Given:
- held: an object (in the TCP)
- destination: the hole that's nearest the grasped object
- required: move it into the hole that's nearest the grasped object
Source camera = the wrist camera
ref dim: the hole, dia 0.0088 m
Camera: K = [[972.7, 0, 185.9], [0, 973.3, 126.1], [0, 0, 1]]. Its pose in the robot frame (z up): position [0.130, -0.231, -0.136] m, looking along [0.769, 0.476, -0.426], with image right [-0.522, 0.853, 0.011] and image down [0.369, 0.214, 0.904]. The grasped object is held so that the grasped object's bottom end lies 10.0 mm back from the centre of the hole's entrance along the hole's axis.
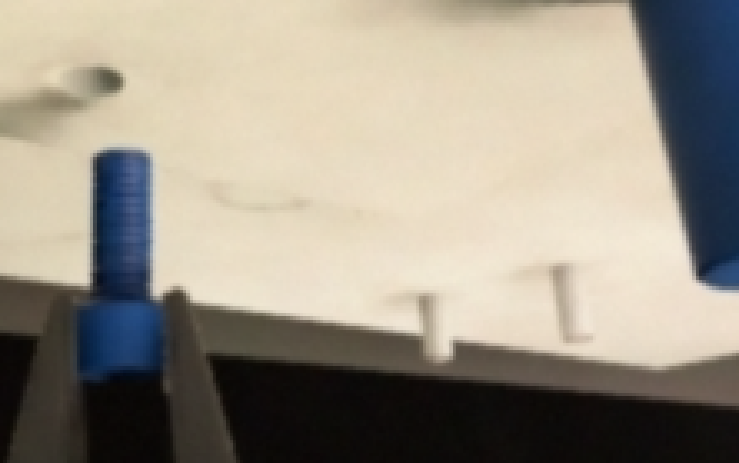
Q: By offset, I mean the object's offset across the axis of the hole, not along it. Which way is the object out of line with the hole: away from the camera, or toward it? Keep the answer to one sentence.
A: It is out of line away from the camera.

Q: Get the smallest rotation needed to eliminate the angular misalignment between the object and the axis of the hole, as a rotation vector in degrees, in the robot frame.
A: [2, -3, 0]

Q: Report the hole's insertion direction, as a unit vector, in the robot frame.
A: [0.00, 0.00, -1.00]

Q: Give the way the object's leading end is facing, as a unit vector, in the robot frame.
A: [-0.05, -0.04, -1.00]

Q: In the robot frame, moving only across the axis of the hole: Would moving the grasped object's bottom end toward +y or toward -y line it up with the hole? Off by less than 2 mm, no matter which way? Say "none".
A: -y

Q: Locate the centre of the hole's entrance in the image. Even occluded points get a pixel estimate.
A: (90, 82)

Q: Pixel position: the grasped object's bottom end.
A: (122, 158)

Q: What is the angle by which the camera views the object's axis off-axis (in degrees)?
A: 70°

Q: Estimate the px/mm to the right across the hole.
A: 7.5

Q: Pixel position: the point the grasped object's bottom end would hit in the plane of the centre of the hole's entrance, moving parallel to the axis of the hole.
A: (123, 91)

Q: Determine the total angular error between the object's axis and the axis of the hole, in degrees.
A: 4°
